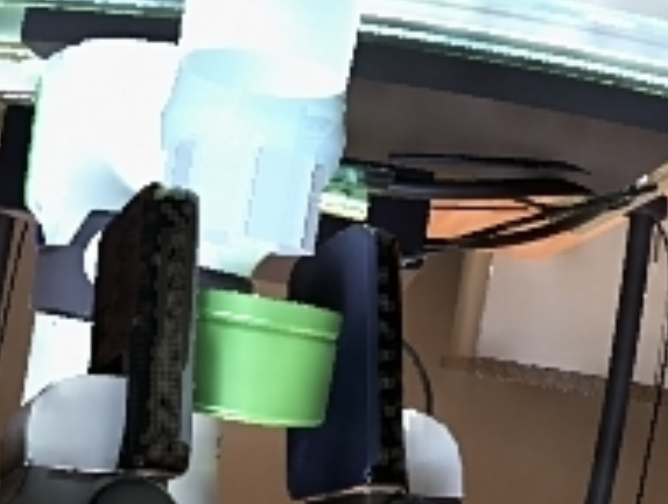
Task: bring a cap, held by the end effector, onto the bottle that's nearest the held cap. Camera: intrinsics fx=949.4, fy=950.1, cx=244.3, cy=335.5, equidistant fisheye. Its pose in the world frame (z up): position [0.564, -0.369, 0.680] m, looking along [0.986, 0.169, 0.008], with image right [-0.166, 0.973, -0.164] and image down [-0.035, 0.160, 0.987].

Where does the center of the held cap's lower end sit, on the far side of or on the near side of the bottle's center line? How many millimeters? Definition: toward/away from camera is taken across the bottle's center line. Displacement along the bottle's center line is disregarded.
Hard to tell from this view: somewhere between 8 mm to the near side and 14 mm to the far side. I'd look again from closer, or from another side.
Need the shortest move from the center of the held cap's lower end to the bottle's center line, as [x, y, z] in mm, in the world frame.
[-2.4, -3.3, 0.0]
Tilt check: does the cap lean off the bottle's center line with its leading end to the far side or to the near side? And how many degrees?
1° to the far side
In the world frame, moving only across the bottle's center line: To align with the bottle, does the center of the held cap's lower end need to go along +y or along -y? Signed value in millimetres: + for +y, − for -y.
-3
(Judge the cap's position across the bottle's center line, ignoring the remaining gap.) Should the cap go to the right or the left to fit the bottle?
It should go to the left.
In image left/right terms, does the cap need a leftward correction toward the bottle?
Yes
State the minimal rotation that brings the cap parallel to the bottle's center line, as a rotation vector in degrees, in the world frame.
[0, 1, 0]
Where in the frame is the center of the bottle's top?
[233, 241]
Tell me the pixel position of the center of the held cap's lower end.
[245, 298]
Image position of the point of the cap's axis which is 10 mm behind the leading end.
[233, 368]
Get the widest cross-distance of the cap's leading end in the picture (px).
196
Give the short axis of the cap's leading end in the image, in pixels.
9
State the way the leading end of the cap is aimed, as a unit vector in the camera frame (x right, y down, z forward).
[0.16, -0.99, 0.00]
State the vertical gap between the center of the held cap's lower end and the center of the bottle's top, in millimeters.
7
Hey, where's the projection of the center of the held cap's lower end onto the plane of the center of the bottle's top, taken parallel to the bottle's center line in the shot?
[254, 246]
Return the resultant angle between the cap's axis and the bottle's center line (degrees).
1
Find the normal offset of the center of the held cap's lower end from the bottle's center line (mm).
4
